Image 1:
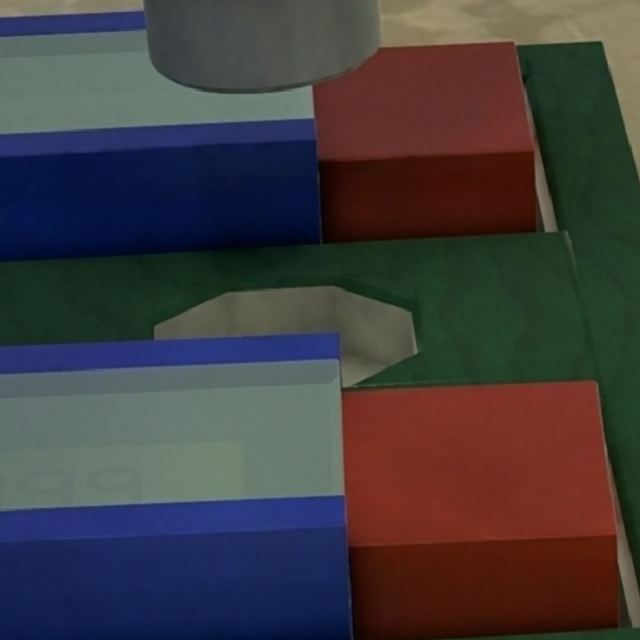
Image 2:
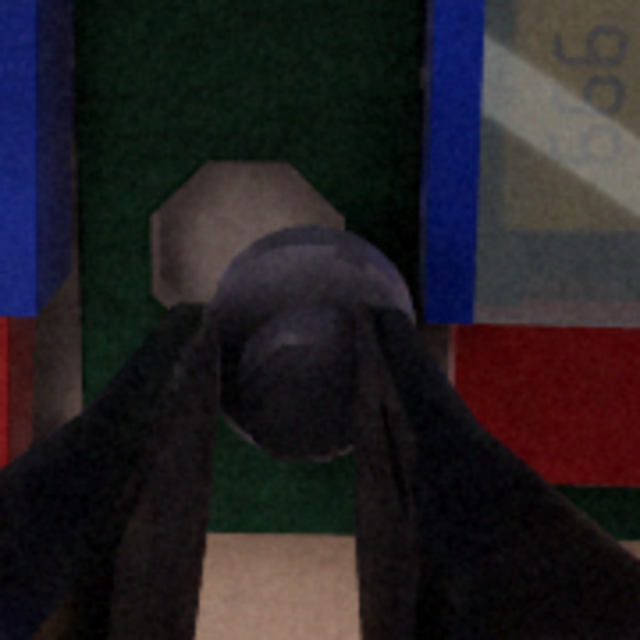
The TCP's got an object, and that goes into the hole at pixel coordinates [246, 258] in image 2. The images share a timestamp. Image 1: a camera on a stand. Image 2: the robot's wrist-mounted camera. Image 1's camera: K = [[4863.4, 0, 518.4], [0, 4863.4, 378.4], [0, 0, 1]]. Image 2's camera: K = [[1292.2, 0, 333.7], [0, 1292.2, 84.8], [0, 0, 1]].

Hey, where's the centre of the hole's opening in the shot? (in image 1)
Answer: (284, 333)

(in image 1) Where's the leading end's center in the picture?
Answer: (267, 55)

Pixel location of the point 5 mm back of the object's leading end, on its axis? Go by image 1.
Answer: (262, 12)

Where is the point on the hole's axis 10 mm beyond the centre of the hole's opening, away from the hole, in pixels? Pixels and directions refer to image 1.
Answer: (279, 250)

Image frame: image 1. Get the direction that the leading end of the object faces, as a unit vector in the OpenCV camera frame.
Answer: [0.08, 0.91, 0.41]

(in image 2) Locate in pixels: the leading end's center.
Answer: (311, 324)

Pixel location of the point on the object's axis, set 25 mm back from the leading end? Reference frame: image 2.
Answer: (304, 391)

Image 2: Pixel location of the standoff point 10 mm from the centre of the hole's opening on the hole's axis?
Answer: (240, 278)

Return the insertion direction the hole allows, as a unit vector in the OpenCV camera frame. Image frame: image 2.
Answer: [0.03, -0.15, 0.99]

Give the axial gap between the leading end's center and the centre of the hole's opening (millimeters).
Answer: 29.0 mm

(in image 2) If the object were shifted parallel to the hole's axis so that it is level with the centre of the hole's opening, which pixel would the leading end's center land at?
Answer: (320, 258)

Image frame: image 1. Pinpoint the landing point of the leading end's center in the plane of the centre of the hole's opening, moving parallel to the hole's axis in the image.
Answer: (279, 293)

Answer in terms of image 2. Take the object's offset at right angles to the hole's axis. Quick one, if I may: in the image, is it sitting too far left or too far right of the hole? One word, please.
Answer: right

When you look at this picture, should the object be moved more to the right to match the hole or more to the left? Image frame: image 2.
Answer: left

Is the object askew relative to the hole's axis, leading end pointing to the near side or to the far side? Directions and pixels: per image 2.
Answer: Far side

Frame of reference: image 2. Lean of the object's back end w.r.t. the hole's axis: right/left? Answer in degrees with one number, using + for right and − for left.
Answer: 0

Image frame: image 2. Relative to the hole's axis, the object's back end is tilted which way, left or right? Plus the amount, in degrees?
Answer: 0°

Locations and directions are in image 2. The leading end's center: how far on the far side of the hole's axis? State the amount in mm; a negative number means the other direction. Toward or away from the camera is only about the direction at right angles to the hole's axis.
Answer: -2.5
